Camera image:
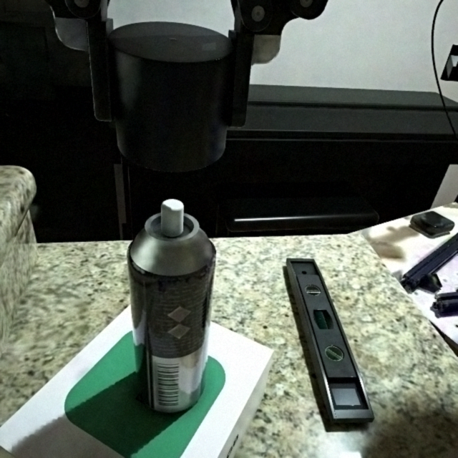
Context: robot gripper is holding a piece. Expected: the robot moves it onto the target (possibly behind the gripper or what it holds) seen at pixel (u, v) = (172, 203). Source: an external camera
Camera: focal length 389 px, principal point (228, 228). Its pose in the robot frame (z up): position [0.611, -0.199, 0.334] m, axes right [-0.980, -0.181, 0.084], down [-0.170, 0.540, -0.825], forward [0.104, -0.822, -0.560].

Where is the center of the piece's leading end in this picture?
(172, 142)
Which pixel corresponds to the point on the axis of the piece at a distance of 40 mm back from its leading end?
(172, 56)
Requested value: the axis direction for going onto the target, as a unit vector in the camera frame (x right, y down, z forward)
[-0.08, 0.82, 0.56]
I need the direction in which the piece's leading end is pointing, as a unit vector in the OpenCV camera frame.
[-0.10, 0.74, 0.67]
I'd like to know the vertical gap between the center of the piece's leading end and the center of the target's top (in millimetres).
34 mm
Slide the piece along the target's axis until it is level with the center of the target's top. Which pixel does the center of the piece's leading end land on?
(172, 203)
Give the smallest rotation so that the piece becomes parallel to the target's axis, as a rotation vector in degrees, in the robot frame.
[8, 2, 0]
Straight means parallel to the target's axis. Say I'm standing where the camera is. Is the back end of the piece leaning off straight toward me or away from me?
Toward
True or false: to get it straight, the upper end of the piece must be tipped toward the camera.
False
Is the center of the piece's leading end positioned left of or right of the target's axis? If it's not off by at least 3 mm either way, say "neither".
neither
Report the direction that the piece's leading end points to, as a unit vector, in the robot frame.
[0.04, -0.13, -0.99]
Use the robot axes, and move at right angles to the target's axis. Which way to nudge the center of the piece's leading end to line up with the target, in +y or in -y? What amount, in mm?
0 mm
